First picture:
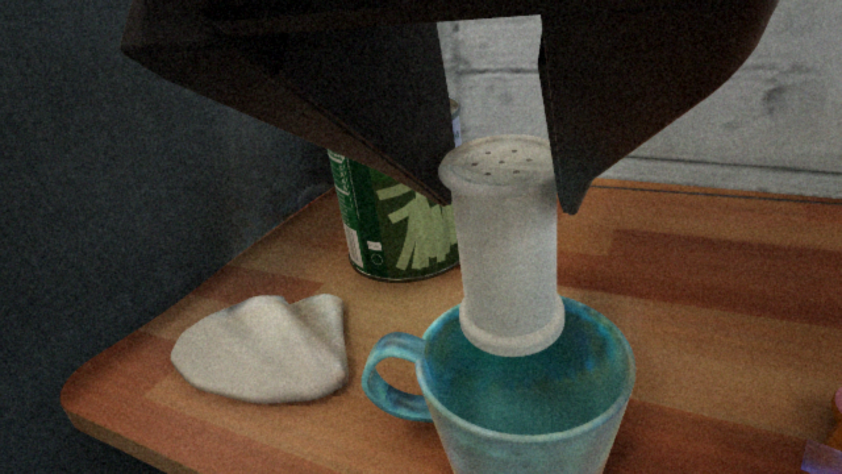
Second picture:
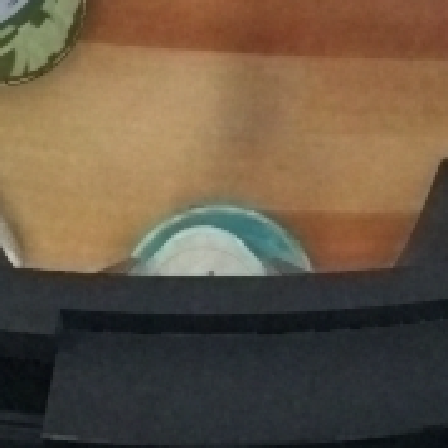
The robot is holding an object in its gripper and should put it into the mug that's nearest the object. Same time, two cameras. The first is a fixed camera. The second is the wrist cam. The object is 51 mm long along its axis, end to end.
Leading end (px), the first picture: (511, 319)
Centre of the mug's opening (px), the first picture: (520, 351)
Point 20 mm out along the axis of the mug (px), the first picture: (518, 291)
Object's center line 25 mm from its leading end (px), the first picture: (507, 249)
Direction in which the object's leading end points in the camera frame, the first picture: [0.14, 0.82, 0.55]
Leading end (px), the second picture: (203, 274)
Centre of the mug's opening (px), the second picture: (218, 301)
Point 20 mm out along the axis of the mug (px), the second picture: (219, 305)
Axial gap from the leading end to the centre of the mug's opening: 3.8 mm
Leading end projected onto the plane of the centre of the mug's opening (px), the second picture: (203, 274)
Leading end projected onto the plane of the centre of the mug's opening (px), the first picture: (511, 330)
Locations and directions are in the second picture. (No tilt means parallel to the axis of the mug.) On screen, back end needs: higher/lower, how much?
Higher, 5°
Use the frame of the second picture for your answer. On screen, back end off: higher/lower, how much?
Lower, 5°
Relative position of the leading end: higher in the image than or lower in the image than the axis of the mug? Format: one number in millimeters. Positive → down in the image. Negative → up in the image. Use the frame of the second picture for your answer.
-8.3
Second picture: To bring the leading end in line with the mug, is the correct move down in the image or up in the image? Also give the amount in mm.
Down, 8.3 mm
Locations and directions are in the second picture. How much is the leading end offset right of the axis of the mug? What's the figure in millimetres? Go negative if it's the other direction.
-4.3
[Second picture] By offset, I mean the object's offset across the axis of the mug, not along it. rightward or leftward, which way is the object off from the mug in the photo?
leftward
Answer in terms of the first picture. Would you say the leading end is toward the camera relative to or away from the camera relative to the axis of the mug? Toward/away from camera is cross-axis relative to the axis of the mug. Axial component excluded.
Away
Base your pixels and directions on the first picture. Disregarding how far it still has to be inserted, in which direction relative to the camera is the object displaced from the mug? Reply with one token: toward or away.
away
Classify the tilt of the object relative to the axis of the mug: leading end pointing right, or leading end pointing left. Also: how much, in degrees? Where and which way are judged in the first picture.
Right, 1°
